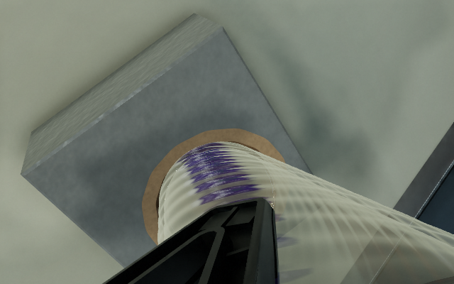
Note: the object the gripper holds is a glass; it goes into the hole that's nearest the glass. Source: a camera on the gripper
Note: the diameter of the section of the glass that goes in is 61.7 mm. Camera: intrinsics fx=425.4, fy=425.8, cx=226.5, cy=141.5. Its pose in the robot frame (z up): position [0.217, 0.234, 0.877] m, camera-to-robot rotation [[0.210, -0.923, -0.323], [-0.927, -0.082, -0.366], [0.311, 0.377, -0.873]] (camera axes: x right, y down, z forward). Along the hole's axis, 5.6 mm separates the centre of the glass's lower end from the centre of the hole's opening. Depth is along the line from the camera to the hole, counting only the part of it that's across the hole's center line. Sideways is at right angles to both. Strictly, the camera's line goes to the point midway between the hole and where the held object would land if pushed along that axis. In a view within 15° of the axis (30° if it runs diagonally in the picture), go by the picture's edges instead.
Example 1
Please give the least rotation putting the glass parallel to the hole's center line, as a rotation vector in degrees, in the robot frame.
[7, -10, 0]
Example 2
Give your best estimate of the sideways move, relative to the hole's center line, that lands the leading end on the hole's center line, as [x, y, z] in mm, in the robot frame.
[-3.5, -2.9, 0.0]
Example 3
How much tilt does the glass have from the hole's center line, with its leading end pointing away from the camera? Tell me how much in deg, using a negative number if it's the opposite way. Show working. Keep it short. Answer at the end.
Leading end at [218, 199]
10 mm back along its center line: [223, 206]
If it were straight, that would be at [225, 210]
The difference has a component of 3.6 px closer to the camera
At about 1.78 px/mm, that's 3.6 / 1.78 = 2.0 mm
Its back end leans asin(2.0 / 10) = 12° that way, so its leading end points farther from the camera
So: +12
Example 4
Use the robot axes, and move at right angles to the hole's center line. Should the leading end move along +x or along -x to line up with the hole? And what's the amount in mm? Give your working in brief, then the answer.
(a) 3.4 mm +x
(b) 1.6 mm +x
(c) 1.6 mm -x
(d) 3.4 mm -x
Move right ≈ 0.1 mm, along [0.62, -0.78, 0.00]
Move farther from the camera ≈ 4.5 mm, along [-0.78, -0.62, 0.00]
x: 0.1 × 0.62 + 4.5 × -0.78 = -3.4 mm
So: d
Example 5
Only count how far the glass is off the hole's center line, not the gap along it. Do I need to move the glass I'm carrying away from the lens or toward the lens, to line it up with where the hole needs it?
I need to move it away from the lens.
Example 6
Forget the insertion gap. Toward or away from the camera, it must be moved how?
Away from the camera
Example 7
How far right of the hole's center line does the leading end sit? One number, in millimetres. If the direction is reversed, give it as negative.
-0.1
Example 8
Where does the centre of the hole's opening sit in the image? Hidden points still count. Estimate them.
[219, 200]
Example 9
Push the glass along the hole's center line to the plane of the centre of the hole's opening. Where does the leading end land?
[215, 193]
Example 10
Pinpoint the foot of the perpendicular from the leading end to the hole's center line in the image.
[223, 206]
